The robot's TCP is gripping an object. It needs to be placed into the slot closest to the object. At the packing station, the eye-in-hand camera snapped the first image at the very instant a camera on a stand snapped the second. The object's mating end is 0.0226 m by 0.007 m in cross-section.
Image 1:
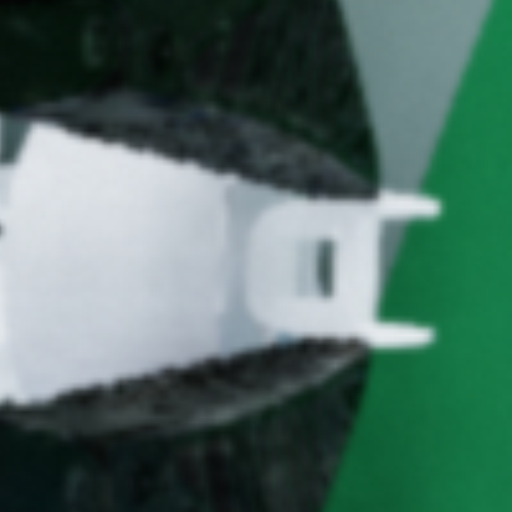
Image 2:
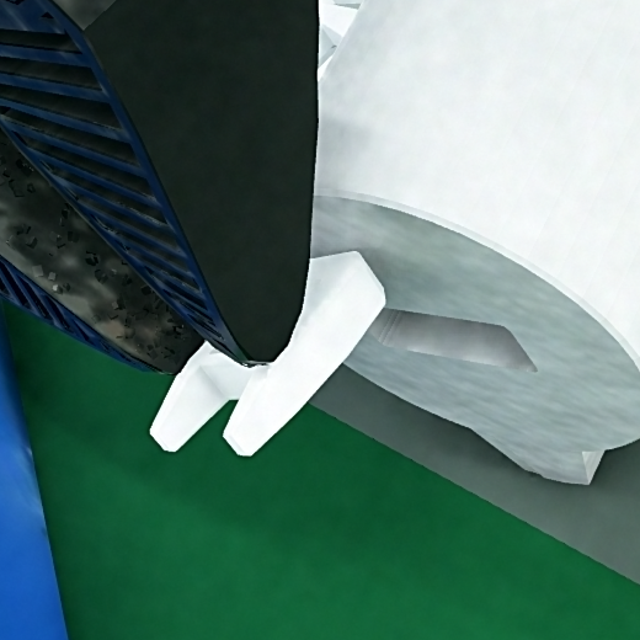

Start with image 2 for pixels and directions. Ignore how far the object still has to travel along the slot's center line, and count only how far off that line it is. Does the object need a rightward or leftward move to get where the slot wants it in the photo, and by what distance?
Rightward, 14 mm

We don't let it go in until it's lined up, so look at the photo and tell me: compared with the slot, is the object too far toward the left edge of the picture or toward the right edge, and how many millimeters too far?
Toward the left edge, 14 mm

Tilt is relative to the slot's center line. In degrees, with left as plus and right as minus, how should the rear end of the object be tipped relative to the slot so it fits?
-14°

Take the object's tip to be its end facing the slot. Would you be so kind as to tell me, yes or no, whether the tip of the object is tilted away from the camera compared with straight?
Yes

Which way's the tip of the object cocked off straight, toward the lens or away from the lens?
Away

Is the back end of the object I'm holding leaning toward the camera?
Yes.

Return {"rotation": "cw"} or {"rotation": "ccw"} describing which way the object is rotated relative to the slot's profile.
{"rotation": "ccw"}

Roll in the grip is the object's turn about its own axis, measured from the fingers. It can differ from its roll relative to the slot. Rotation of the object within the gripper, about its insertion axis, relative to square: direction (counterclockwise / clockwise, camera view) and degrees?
clockwise, 2°

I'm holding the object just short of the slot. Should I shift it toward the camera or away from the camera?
I should shift it away from the camera.
